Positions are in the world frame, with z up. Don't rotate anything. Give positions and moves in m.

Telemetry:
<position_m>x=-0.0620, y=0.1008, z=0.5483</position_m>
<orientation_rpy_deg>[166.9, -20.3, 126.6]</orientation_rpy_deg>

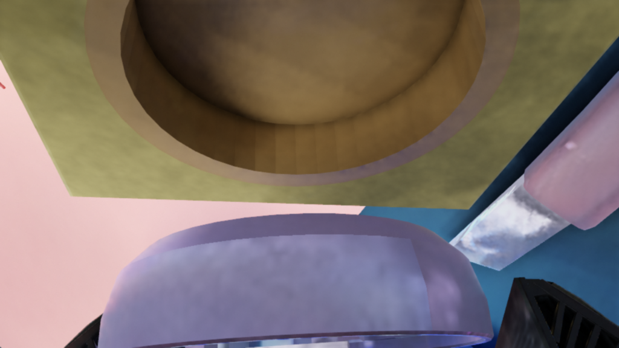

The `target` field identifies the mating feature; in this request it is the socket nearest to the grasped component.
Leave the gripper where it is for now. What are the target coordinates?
x=-0.0620, y=0.1008, z=0.5483
